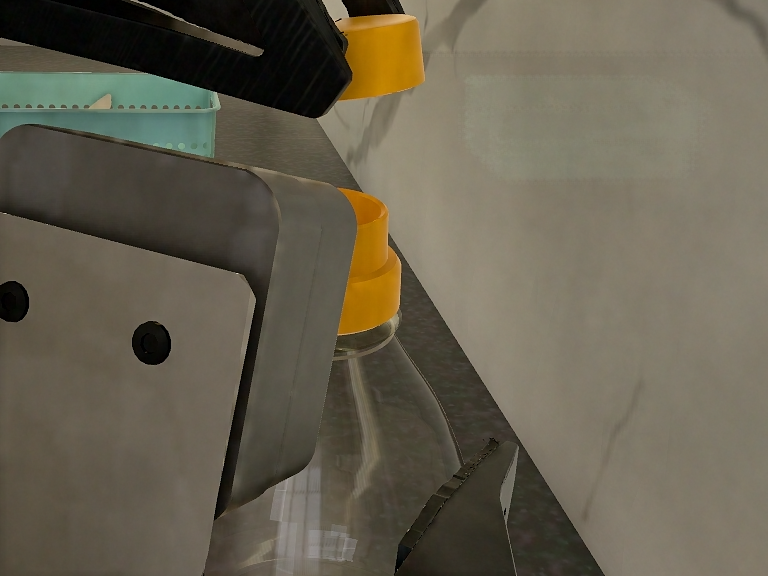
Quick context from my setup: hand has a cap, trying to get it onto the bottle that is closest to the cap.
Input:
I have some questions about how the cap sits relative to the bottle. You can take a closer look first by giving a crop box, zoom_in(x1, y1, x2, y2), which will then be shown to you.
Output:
zoom_in(130, 0, 470, 340)
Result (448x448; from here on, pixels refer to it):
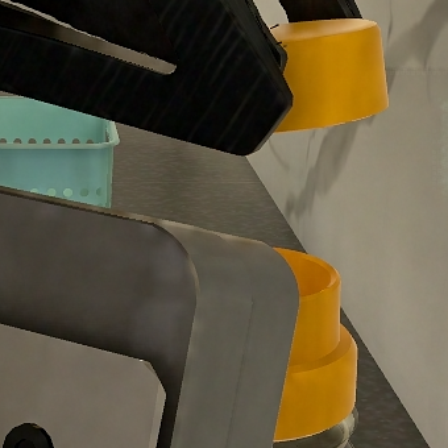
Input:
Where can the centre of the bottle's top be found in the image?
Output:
(257, 271)
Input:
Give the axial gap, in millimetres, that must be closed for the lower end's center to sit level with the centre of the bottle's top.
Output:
20 mm
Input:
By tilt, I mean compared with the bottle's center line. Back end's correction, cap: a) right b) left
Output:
a
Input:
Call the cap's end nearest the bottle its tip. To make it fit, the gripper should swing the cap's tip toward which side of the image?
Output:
Left
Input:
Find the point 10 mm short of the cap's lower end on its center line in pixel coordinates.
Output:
(286, 50)
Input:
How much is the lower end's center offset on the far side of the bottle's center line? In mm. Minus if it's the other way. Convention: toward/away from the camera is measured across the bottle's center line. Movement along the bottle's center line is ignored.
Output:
15
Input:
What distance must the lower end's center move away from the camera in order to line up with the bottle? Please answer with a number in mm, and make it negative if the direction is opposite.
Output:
-15
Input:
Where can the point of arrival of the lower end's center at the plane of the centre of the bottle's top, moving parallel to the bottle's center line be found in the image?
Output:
(288, 240)
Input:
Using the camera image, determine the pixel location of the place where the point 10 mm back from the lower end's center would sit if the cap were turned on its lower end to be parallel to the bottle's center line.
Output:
(298, 50)
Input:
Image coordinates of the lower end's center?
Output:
(294, 116)
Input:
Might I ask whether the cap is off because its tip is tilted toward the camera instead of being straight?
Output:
Yes
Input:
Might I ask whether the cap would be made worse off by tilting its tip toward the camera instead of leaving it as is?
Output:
Yes
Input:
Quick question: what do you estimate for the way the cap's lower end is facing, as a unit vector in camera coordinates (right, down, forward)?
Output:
[0.11, 0.93, 0.35]
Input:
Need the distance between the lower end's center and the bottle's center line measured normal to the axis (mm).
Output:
16
